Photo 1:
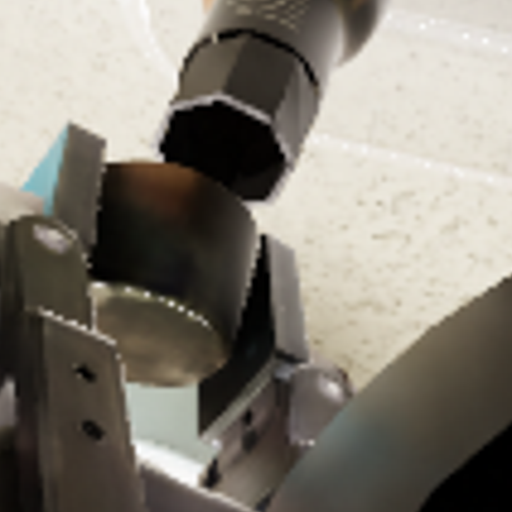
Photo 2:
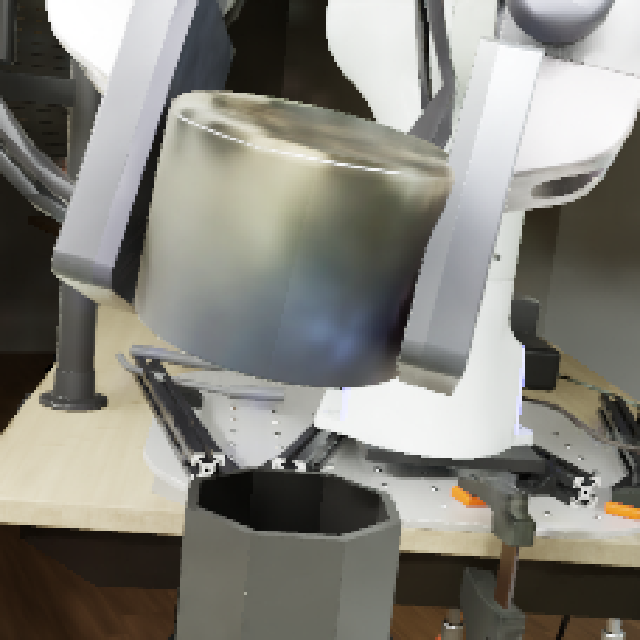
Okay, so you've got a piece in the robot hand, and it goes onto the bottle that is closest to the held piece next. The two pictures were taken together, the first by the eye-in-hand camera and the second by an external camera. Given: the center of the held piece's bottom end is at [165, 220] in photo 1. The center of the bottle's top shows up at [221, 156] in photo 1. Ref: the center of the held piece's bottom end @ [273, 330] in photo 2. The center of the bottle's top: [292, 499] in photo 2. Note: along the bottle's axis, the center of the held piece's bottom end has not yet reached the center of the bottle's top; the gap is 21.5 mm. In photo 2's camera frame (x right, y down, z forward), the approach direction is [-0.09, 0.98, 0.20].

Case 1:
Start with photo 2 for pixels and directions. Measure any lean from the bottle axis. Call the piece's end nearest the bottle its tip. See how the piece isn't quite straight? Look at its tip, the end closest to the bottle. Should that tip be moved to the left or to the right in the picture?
Right

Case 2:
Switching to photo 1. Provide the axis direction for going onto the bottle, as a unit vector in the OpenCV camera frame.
[0.31, -0.55, 0.78]

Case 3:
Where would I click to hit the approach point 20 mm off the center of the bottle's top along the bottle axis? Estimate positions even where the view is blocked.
[192, 222]

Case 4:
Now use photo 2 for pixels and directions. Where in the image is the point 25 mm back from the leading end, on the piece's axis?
[316, 124]

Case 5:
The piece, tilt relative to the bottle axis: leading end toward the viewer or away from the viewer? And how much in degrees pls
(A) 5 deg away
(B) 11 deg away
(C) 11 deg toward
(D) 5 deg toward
B

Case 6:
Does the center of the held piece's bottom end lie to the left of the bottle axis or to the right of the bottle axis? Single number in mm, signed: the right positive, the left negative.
-4

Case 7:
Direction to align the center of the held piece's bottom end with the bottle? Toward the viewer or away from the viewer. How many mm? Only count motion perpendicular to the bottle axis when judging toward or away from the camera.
Away, 1 mm

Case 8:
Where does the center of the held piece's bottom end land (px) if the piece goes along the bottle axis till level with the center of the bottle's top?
[257, 499]

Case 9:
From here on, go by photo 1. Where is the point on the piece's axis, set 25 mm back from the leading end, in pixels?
[125, 340]

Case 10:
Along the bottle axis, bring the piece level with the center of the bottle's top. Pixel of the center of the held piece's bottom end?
[198, 149]

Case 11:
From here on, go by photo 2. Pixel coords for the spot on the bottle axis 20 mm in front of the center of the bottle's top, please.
[307, 344]
